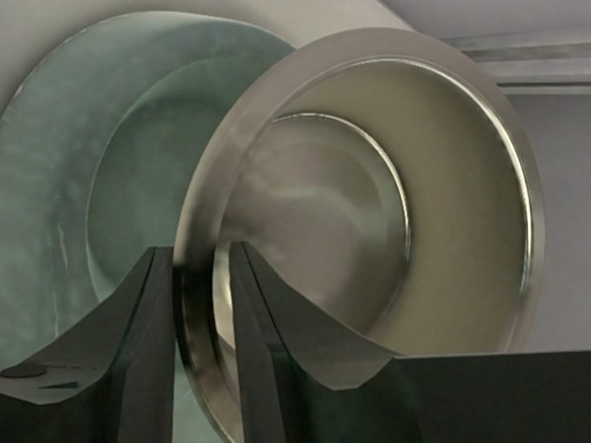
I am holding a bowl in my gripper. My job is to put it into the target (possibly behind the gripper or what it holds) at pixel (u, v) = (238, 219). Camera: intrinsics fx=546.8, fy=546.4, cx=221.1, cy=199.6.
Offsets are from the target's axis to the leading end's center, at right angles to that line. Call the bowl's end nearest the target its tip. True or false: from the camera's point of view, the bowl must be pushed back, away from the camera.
False
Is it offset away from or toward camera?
Away
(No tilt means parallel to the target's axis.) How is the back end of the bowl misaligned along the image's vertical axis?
Tilted up
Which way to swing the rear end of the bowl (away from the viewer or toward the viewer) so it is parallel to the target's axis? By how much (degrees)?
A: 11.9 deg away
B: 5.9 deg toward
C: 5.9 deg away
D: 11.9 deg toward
A
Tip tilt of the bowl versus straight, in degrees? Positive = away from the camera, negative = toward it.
+11.9°
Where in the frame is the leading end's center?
[308, 244]
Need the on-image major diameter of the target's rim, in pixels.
327 px
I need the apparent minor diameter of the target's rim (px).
253 px
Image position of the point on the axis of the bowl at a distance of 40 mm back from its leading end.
[386, 265]
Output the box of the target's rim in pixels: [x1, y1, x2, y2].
[85, 53, 347, 375]
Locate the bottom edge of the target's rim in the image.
[190, 375]
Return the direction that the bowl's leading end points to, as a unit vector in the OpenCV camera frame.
[-0.43, -0.07, 0.90]
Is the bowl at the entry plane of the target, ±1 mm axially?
no
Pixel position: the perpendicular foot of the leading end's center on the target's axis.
[291, 235]
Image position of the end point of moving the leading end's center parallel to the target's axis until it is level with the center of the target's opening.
[254, 228]
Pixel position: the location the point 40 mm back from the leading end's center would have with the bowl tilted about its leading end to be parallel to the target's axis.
[404, 274]
